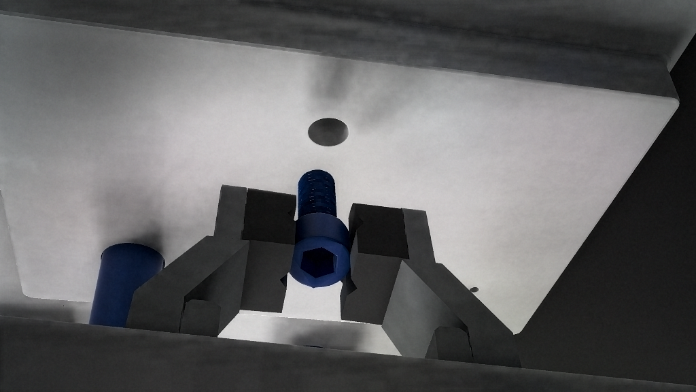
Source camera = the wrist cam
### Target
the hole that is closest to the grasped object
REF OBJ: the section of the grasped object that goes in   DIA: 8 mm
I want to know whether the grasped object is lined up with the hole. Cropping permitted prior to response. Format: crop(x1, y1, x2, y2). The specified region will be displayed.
crop(130, 90, 400, 360)
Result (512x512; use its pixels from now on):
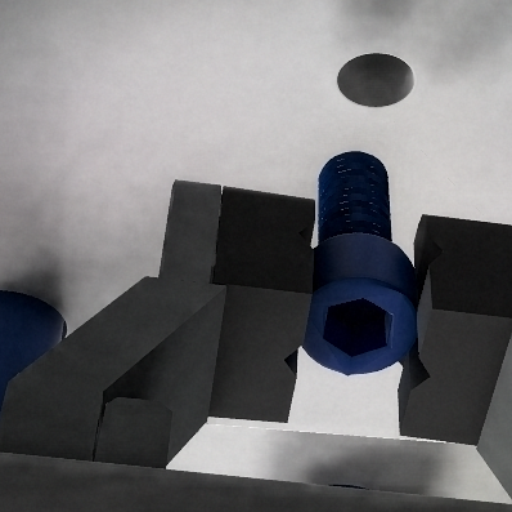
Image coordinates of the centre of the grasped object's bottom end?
(353, 178)
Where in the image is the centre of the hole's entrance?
(376, 81)
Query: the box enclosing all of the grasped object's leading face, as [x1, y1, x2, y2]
[318, 148, 388, 207]
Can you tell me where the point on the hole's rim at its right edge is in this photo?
(414, 81)
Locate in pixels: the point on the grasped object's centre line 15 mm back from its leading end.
(355, 252)
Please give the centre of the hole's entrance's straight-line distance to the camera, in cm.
18.4 cm
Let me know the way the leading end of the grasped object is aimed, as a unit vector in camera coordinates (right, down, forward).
[-0.05, -0.54, 0.84]
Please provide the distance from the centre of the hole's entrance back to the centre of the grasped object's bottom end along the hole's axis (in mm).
11.6
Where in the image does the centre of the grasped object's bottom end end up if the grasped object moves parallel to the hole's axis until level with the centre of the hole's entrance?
(353, 104)
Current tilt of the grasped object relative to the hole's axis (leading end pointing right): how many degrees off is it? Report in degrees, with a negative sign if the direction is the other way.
-1
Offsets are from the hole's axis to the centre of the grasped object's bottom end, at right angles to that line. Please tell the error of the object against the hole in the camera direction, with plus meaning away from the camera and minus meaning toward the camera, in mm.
+4.0 mm
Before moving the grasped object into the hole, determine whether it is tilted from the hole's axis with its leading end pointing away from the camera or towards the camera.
away
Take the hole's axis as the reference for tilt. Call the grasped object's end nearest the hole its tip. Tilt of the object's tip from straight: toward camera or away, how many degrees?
Away, 18°
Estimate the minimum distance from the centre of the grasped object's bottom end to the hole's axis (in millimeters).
4.8
